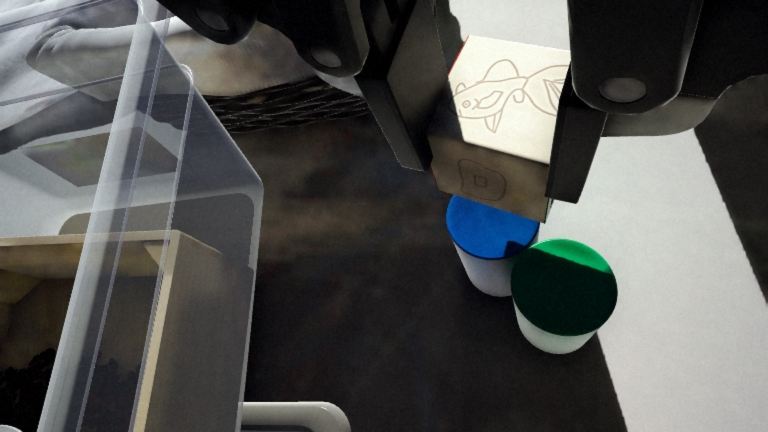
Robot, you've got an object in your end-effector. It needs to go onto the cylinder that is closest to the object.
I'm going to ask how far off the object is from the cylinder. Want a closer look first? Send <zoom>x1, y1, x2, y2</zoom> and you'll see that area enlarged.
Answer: <zoom>380, 0, 650, 270</zoom>
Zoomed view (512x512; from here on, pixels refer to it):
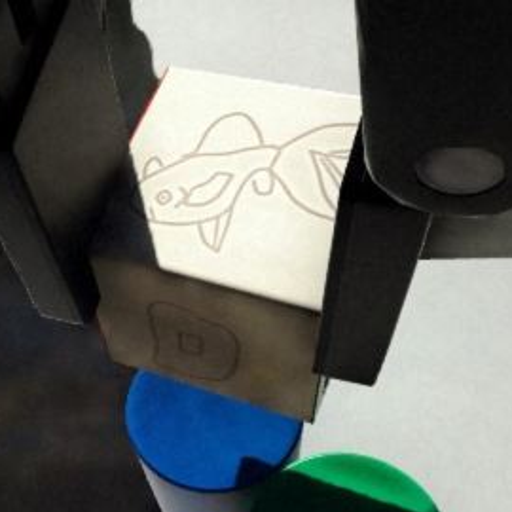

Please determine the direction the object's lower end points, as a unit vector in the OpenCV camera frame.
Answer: [0.26, 0.41, 0.88]

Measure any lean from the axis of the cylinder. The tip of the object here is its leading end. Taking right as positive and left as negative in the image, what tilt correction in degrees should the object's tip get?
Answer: 1.7°

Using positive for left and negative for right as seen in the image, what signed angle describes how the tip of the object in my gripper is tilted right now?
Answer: 1.7°

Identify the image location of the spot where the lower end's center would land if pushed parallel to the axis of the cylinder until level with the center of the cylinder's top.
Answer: (247, 362)

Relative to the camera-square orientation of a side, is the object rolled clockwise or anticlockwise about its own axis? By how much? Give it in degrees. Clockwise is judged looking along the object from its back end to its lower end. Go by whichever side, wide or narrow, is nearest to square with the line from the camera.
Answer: Clockwise, 21.5 degrees

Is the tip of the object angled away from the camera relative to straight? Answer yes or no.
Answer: no

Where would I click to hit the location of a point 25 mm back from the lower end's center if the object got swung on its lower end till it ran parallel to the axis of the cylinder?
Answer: (236, 211)

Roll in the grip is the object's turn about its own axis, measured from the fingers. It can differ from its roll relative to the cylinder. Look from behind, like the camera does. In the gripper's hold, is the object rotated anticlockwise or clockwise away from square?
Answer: It's rotated clockwise by 5.3 degrees.

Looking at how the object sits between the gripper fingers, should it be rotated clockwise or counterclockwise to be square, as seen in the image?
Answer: Counterclockwise

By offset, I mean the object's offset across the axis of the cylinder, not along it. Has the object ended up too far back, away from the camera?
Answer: Yes

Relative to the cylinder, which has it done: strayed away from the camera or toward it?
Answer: away

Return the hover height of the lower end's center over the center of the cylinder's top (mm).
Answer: 20.6 mm

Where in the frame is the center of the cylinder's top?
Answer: (212, 407)

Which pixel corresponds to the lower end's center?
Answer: (243, 306)

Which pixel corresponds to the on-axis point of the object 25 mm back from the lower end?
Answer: (241, 201)

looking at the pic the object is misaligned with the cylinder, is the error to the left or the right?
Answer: to the right

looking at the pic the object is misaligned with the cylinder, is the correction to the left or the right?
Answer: to the left
